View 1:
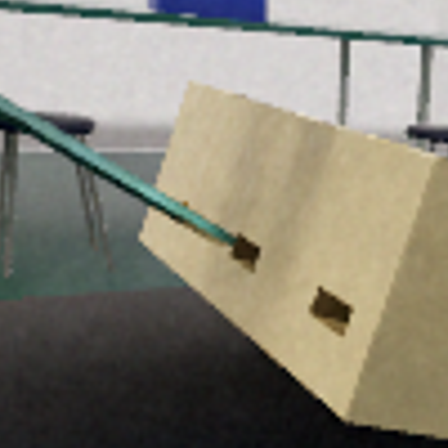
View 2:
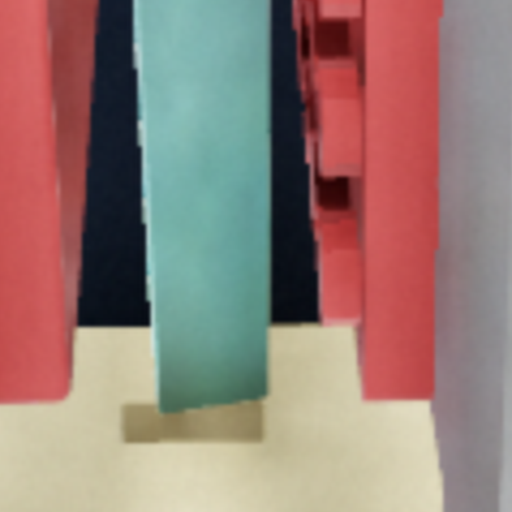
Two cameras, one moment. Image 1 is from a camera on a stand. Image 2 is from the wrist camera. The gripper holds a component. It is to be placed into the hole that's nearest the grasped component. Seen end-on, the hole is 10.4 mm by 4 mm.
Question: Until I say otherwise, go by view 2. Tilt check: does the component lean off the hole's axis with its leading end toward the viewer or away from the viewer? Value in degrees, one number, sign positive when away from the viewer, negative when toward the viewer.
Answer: 14.7

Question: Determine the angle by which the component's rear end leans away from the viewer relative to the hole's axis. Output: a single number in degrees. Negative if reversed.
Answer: -14.7
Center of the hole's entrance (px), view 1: (244, 252)
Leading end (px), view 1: (225, 241)
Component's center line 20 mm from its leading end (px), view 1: (104, 168)
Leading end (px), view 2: (212, 397)
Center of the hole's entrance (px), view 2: (192, 422)
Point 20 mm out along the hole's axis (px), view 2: (183, 191)
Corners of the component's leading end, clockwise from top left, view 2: (155, 396), (265, 379), (269, 399), (158, 416)
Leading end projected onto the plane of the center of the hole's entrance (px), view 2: (213, 428)
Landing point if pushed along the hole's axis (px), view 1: (242, 245)

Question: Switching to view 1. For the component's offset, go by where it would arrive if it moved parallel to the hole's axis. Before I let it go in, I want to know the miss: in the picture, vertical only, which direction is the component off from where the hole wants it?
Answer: Up

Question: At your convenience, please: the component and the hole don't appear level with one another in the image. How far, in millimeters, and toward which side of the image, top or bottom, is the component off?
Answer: Toward the top, 0.9 mm
